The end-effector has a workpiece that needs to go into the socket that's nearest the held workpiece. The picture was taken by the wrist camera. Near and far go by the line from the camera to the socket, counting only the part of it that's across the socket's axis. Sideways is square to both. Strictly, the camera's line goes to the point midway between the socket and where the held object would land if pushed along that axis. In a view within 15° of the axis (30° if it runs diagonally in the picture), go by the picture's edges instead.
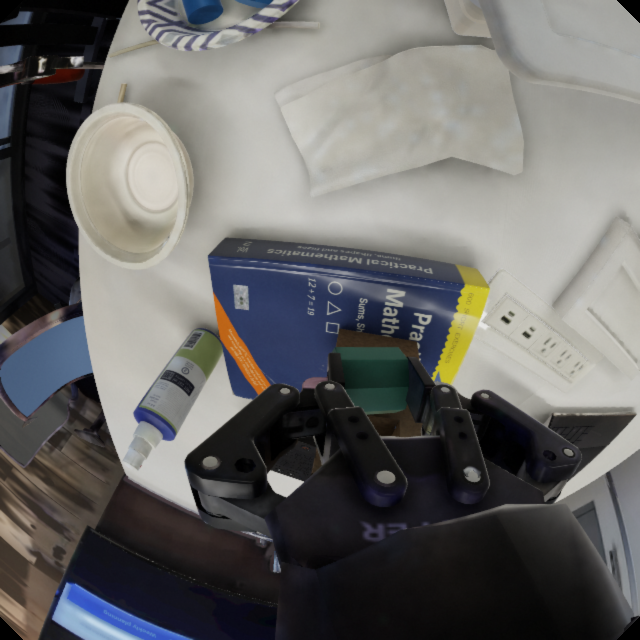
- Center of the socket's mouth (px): (367, 440)
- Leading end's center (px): (361, 406)
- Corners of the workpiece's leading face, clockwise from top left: (328, 399), (387, 397), (396, 414), (332, 417)
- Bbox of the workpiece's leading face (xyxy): [328, 397, 396, 417]
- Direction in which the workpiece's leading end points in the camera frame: [-0.08, 0.93, 0.35]
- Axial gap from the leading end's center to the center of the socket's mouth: 12 mm
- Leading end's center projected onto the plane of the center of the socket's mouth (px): (358, 417)
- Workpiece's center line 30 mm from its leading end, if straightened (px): (372, 374)

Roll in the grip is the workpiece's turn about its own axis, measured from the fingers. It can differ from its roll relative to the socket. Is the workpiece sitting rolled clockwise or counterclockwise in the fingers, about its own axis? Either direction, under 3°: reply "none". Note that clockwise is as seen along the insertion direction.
Counterclockwise

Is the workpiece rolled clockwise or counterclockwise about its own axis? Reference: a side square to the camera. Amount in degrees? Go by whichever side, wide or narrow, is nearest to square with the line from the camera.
Counterclockwise, 20.6°

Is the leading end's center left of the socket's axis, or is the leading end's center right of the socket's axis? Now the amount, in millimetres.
Left, 10 mm

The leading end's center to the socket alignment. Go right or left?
Right

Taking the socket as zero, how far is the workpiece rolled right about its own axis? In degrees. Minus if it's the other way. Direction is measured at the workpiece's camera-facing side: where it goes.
15.2

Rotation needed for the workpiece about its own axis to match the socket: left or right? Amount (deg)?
Left, 15.2°

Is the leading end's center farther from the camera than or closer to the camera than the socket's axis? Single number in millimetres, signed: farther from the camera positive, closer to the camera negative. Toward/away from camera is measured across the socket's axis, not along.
15

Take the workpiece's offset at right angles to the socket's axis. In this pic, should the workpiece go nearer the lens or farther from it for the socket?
Nearer

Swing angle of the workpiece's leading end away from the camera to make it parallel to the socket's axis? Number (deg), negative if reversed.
15.1

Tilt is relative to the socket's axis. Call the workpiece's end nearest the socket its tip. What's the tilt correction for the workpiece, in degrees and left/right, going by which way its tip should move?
6.3° left

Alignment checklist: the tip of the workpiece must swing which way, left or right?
left
